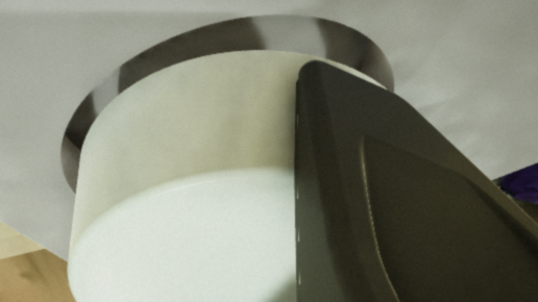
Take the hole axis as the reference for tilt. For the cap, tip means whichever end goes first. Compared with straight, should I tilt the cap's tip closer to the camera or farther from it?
Closer to the camera.
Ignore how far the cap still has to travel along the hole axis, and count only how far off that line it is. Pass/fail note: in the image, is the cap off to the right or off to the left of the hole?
Off to the right
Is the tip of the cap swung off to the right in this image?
Yes.
